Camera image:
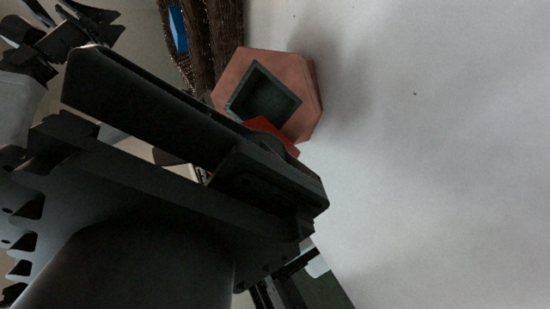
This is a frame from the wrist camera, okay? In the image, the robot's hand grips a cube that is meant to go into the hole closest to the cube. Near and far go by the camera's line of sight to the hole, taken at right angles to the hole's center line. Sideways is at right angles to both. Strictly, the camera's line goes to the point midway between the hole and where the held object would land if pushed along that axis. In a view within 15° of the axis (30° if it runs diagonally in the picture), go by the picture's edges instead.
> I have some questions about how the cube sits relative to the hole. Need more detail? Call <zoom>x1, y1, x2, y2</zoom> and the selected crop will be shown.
<zoom>170, 0, 430, 260</zoom>
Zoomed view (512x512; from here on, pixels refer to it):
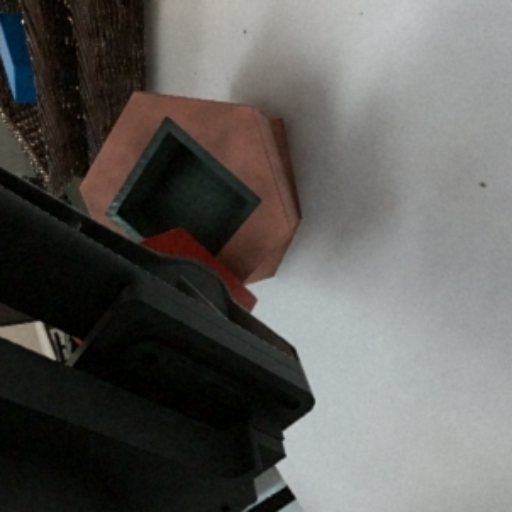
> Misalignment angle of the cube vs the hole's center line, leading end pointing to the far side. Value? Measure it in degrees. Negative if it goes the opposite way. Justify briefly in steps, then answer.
If it were straight, the cube would be seen about 26° from end-on
It's seen about 27° from end-on
Its tail end leans 27 - 26 = 1° to the far side, so its leading end points to the near side
Answer: -1
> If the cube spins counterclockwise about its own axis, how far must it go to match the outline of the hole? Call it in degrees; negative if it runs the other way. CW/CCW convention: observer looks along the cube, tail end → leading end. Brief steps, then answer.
Across its leading end, its midline runs from (151, 263) to (225, 332)
Matched to the hole, that would run from (150, 264) to (226, 331)
So it's rolled about 1° clockwise
Answer: 1
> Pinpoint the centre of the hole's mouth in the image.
(178, 207)
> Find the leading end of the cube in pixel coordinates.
(188, 297)
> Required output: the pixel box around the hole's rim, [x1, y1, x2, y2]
[115, 130, 248, 276]
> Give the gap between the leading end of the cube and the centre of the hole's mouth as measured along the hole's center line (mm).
15.3 mm
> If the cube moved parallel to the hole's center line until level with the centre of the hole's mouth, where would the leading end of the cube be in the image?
(198, 289)
